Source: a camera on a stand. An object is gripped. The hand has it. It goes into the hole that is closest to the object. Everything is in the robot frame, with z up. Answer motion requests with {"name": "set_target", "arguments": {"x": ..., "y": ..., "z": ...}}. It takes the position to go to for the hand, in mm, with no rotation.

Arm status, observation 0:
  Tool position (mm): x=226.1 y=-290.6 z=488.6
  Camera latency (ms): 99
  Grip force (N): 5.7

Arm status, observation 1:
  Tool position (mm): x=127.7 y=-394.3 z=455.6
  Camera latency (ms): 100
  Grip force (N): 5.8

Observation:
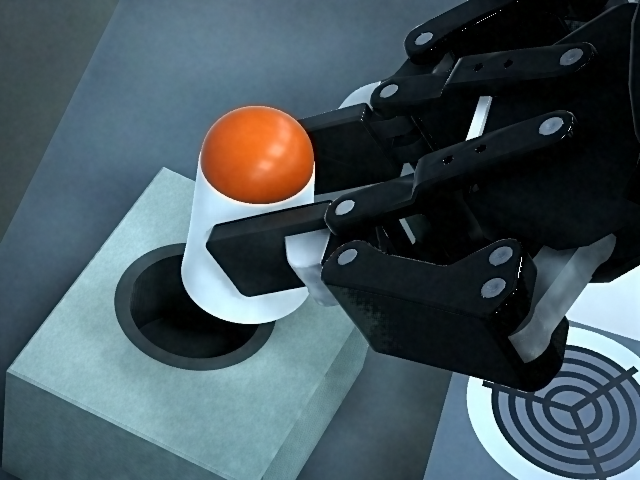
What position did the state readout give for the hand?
x=127.7 y=-394.3 z=455.6

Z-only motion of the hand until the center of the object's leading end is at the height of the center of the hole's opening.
{"name": "set_target", "arguments": {"x": 127.7, "y": -394.3, "z": 438.3}}

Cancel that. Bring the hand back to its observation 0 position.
{"name": "set_target", "arguments": {"x": 226.1, "y": -290.6, "z": 488.6}}
